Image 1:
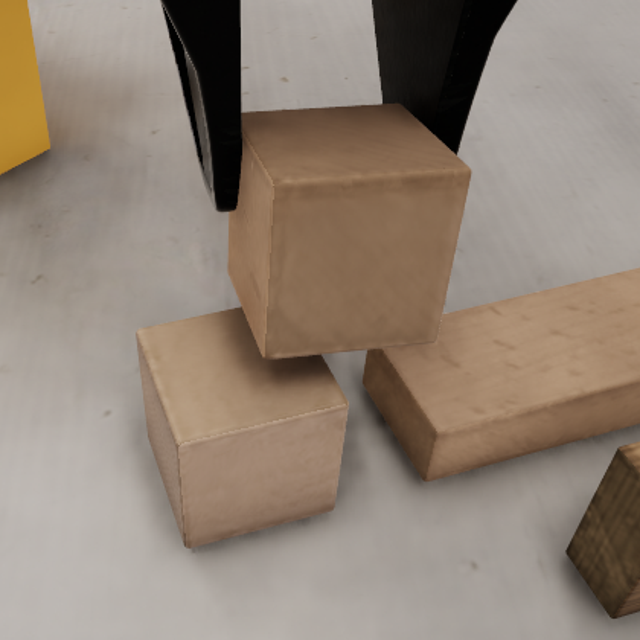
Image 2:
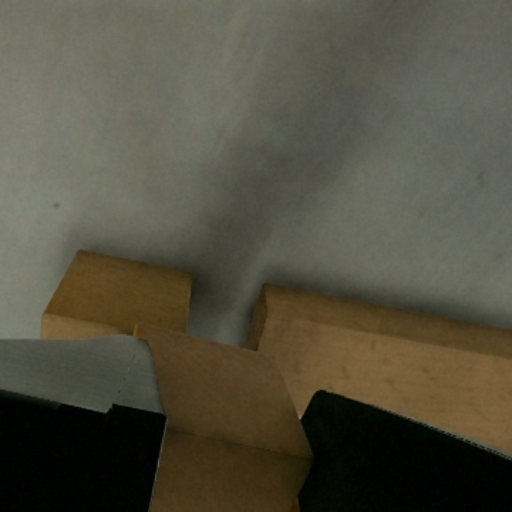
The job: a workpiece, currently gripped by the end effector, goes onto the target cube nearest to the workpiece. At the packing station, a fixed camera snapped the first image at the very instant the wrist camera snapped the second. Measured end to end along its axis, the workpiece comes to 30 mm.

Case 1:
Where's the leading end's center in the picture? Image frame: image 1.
[325, 307]
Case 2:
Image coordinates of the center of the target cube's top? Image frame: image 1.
[237, 363]
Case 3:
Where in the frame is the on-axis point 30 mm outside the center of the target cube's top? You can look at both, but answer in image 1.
[236, 215]
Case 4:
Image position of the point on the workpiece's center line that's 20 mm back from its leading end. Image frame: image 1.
[337, 199]
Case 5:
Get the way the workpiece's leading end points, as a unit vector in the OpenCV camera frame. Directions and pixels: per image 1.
[0.00, 0.78, 0.62]
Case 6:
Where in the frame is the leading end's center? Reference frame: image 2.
[186, 398]
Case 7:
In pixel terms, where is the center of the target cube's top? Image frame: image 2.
[105, 382]
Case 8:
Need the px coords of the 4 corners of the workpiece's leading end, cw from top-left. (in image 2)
[137, 319], [277, 355], [230, 466], [99, 440]
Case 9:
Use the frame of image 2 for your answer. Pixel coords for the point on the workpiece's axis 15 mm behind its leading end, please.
[190, 448]
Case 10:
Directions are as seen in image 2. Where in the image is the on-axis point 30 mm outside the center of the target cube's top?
[69, 504]
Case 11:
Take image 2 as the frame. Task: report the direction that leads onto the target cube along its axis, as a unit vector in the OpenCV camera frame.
[0.02, -0.46, 0.89]
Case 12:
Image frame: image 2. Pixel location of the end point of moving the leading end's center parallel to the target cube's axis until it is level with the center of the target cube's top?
[188, 383]
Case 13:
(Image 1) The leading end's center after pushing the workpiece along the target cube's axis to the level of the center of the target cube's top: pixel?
[323, 327]
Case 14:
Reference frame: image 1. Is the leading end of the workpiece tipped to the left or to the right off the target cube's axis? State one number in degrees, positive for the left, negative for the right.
+1
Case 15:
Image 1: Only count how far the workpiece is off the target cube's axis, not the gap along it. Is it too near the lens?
No
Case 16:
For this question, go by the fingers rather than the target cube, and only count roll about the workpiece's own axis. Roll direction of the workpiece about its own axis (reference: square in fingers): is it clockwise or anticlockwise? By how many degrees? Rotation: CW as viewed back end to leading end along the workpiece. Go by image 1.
1° clockwise
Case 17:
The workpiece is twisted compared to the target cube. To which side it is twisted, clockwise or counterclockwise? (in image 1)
Clockwise
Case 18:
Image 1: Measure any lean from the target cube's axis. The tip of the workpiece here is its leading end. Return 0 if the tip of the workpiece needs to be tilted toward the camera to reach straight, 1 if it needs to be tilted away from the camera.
1
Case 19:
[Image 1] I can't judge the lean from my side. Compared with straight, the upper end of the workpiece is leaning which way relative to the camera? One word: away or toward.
away
